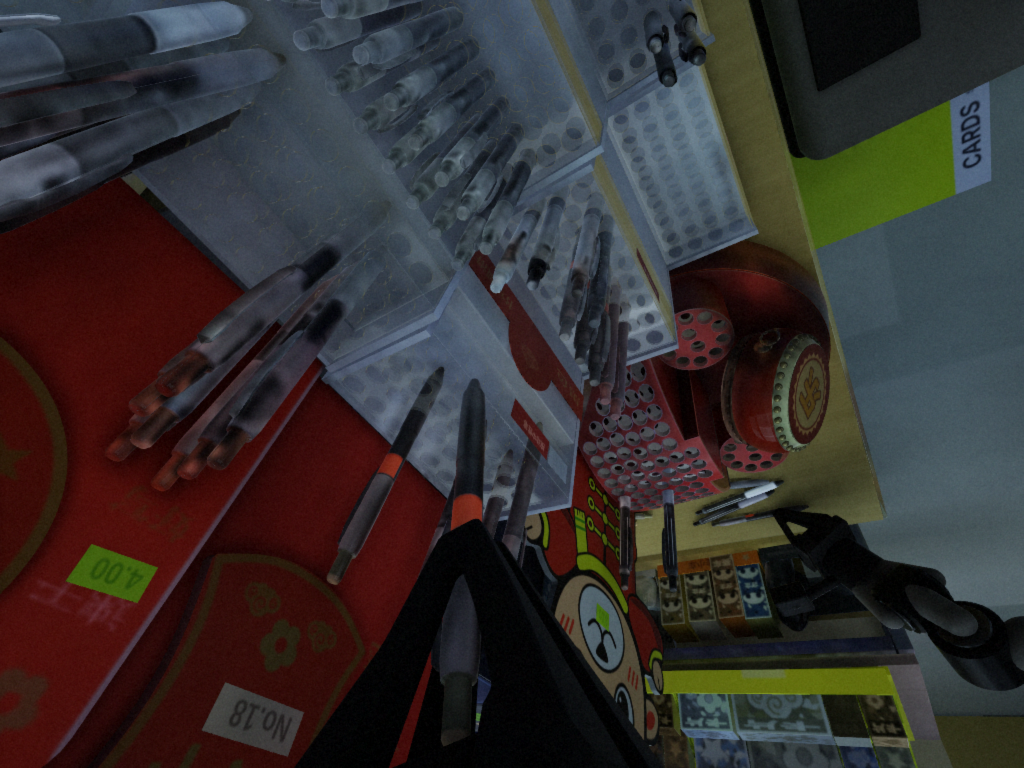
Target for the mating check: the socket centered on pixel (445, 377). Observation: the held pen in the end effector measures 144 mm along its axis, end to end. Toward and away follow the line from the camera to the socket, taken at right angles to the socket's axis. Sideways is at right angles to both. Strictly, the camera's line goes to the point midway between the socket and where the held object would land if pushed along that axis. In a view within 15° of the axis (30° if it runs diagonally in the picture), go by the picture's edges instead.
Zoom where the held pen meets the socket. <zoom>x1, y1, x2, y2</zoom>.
<zoom>400, 270, 570, 440</zoom>
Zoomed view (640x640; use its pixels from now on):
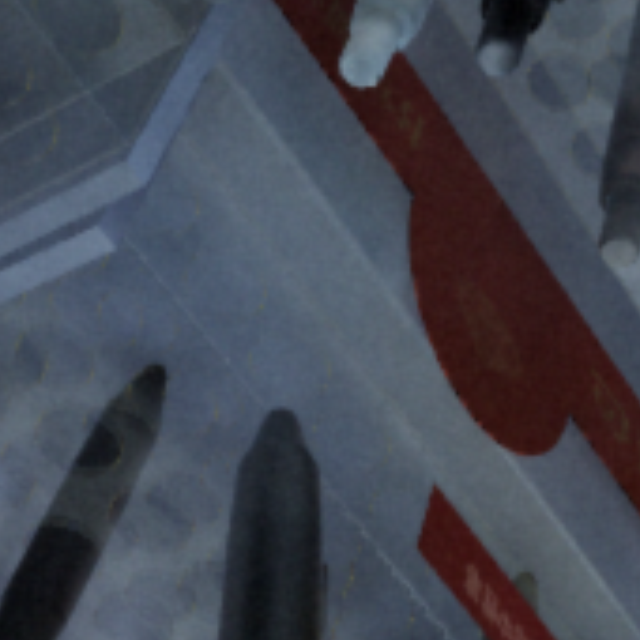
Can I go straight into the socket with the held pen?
Not yet. Tilt the held pen's rear end 8° left and 12° to the far side, pivoting on its leading end. Shift the held pen 14.0 mm left and 20.2 mm to the far side. Then push it straight in.
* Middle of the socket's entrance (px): (170,406)
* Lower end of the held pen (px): (281,416)
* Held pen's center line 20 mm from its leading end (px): (276,509)
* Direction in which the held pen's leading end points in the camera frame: [-0.04, -0.55, 0.84]
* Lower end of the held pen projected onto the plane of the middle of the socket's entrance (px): (307,341)
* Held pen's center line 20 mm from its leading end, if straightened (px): (242,526)
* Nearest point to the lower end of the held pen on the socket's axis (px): (138,481)
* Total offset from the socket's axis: 24.6 mm
